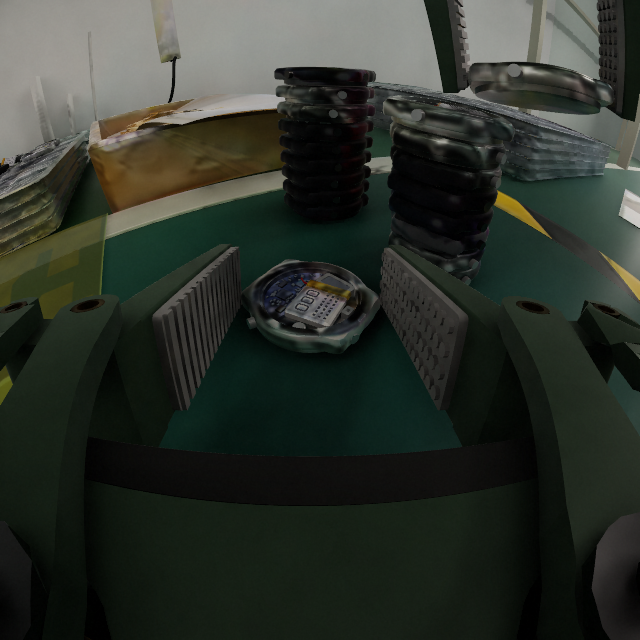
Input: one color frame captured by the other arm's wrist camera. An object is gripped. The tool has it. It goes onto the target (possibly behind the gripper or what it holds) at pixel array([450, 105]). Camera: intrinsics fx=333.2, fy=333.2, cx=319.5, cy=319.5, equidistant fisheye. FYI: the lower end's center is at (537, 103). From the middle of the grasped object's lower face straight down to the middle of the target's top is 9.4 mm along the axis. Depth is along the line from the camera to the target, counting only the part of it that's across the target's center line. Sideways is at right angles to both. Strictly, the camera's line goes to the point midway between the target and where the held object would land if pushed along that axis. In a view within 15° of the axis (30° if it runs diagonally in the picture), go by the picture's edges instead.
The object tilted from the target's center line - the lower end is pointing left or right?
right
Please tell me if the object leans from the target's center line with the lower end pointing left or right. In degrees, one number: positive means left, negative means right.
-10.6
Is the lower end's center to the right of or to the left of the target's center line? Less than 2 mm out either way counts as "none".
right
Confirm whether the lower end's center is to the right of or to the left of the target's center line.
right
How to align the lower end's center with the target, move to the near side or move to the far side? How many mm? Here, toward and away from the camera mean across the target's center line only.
Unclear from this view: somewhere between 2.0 mm to the far side and 15.0 mm to the far side. I'd look again from closer, or from another side.
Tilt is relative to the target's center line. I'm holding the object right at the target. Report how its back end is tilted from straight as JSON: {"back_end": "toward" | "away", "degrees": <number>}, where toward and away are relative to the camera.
{"back_end": "away", "degrees": 8.8}
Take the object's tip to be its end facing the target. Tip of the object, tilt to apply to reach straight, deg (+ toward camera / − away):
-8.8°
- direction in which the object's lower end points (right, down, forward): [0.07, 0.86, 0.51]
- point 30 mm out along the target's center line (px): (460, 29)
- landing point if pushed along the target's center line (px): (532, 129)
